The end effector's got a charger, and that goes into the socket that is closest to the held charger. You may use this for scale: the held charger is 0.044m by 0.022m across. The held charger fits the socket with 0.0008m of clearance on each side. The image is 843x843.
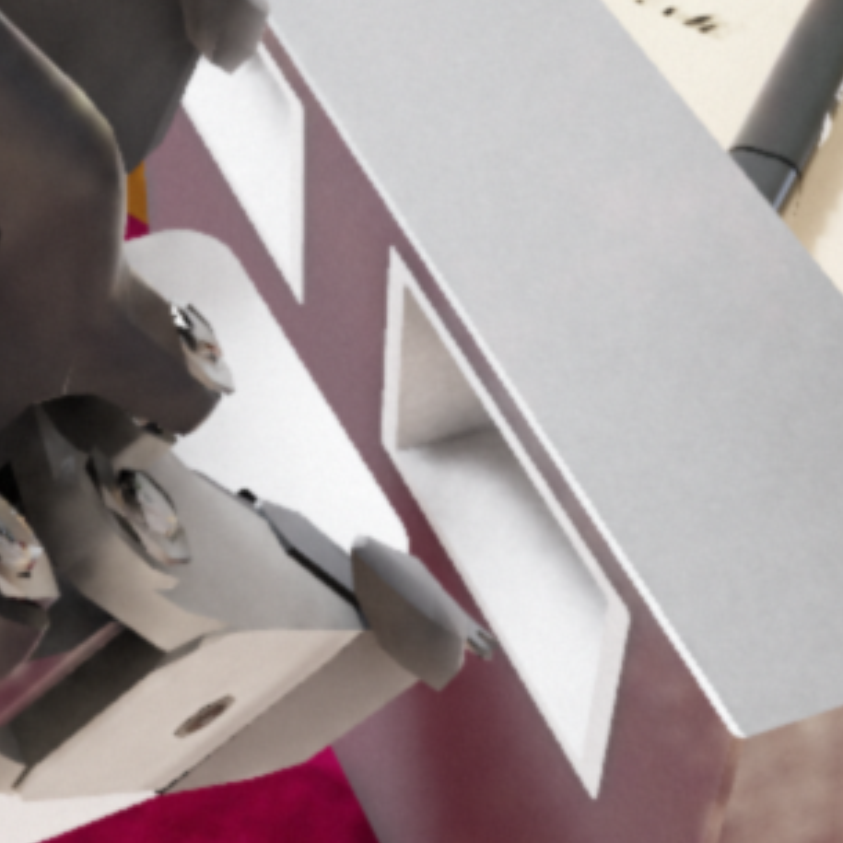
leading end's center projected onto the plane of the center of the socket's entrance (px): (464, 417)
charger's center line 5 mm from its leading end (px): (259, 474)
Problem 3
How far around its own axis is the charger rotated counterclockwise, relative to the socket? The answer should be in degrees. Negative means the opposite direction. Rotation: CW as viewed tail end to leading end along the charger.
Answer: -9
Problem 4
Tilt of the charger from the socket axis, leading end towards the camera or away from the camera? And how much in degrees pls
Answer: away, 4°
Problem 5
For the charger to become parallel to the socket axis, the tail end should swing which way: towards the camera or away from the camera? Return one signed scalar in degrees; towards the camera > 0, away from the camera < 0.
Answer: -4
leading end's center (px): (307, 457)
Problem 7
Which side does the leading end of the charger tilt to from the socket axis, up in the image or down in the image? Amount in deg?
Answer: up, 4°
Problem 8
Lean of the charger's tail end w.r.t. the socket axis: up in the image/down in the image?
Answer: down
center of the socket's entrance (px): (490, 517)
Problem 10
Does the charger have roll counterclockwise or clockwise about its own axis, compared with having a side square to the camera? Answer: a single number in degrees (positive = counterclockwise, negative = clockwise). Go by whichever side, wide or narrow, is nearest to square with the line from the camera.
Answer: 33
